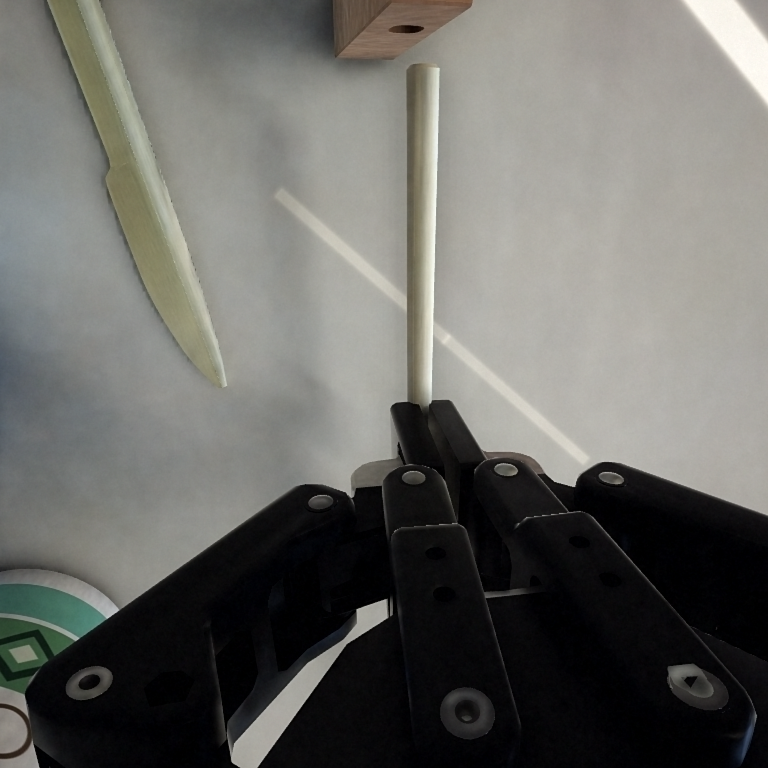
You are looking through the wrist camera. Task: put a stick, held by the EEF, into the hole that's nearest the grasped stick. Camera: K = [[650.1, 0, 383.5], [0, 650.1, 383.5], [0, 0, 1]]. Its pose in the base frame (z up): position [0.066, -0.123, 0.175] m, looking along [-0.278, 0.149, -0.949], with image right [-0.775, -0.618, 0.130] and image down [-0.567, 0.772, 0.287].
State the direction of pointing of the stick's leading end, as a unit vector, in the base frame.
[0.64, -0.76, 0.06]
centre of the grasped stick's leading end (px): (422, 64)
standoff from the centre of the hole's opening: 7.5 mm
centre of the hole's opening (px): (406, 29)
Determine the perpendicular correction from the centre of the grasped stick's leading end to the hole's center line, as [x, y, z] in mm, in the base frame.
[2.2, 1.8, -4.3]
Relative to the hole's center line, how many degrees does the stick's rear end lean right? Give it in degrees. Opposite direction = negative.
0
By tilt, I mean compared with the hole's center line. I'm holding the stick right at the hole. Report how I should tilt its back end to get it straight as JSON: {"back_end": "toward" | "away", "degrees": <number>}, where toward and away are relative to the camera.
{"back_end": "toward", "degrees": 4}
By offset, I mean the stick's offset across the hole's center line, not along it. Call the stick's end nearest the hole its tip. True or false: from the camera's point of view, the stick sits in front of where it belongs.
True
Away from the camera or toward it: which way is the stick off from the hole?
toward
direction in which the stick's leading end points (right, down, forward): [-0.02, -0.94, -0.35]
